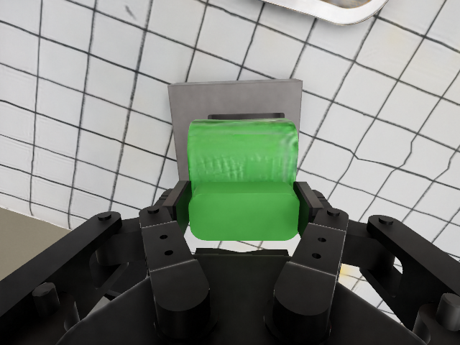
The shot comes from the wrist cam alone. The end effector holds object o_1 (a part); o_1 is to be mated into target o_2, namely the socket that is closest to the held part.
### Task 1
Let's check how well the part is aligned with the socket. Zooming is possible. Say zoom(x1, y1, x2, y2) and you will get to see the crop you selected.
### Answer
zoom(170, 40, 340, 210)
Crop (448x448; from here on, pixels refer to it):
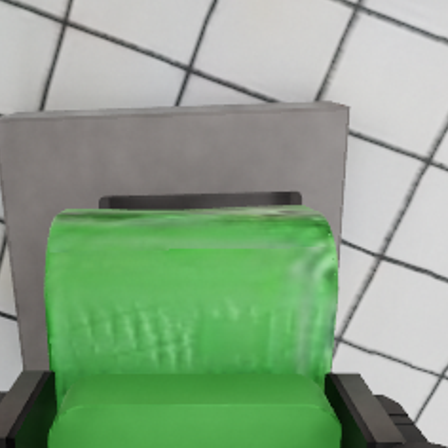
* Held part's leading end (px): (185, 324)
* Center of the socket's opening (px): (200, 291)
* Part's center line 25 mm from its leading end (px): (185, 352)
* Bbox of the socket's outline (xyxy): [96, 190, 303, 378]
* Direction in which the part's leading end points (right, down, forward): [0.03, -0.30, 0.95]
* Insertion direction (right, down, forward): [0.05, -0.39, 0.92]
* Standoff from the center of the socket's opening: 54.7 mm
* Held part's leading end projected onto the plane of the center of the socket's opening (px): (186, 269)
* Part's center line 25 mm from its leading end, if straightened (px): (184, 361)
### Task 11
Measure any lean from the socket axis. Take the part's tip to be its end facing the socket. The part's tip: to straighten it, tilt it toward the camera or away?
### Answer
Toward, by 5°.
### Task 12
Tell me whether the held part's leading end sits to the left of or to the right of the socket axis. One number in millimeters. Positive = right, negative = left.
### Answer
-4.7
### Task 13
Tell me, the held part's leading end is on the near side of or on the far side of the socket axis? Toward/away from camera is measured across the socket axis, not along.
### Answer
Near side
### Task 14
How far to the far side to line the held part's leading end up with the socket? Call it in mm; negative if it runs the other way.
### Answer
8.1
